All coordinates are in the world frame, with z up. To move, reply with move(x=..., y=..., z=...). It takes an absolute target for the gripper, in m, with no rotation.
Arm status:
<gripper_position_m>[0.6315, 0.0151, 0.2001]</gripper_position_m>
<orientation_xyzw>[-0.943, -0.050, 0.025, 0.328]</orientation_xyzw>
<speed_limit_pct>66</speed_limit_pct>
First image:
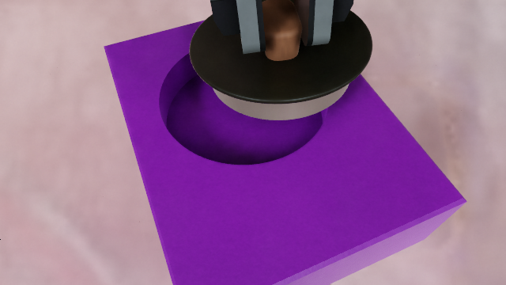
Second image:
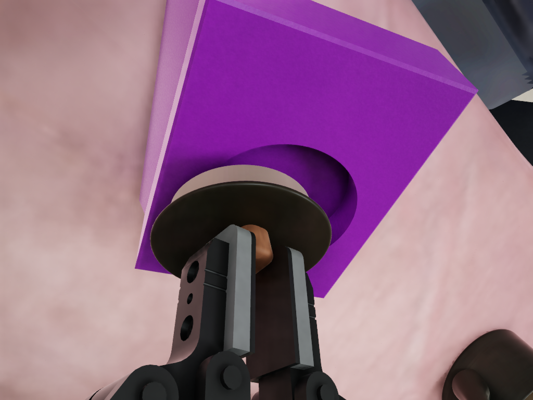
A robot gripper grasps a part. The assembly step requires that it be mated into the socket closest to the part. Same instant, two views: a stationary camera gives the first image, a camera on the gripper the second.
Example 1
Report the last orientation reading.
[-0.943, -0.050, 0.025, 0.328]
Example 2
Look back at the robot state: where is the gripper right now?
[0.6315, 0.0151, 0.2001]
